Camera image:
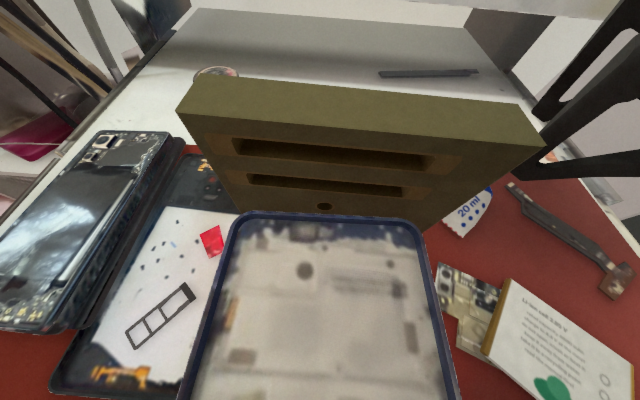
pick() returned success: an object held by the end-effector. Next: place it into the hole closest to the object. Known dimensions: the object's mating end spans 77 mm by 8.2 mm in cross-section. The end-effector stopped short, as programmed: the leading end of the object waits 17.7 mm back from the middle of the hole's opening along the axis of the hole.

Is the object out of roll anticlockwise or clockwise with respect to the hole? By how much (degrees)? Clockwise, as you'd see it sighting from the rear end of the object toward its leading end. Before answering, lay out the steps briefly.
Across its leading end, its midline runs from (247, 212) to (407, 221)
Matched to the hole, that would run from (246, 211) to (405, 222)
So it's rolled about 3° anticlockwise
=> Anticlockwise, 3°

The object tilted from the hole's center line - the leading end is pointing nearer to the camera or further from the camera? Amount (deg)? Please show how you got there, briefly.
If it were straight, the object would be seen about 64° from end-on
It's seen about 63° from end-on
Its rear end leans 64 - 63 = 1° nearer to the camera, so its leading end points further from the camera
=> Further, 1°

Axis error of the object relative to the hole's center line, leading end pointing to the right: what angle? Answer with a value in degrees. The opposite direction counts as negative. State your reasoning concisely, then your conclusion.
Leading end at (326, 216)
50 mm back along its center line: (321, 367)
If it were straight, that would be at (318, 366)
The difference has a component of 2.5 px to the right
At about 3.34 px/mm, that's 2.5 / 3.34 = 0.7 mm
Its rear end leans asin(0.7 / 50) = 1° that way, so its leading end points to the left
=> -1

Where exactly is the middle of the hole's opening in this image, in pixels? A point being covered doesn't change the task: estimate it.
(328, 185)

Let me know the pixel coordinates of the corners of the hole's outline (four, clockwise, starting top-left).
(245, 172), (412, 187), (403, 197), (249, 184)

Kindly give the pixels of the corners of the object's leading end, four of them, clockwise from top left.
(244, 208), (411, 216), (403, 225), (249, 217)

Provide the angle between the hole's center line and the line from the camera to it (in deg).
56°

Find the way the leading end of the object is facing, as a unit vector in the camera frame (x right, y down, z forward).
[0.05, -0.85, 0.53]

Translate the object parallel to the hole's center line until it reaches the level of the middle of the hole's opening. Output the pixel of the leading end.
(328, 183)
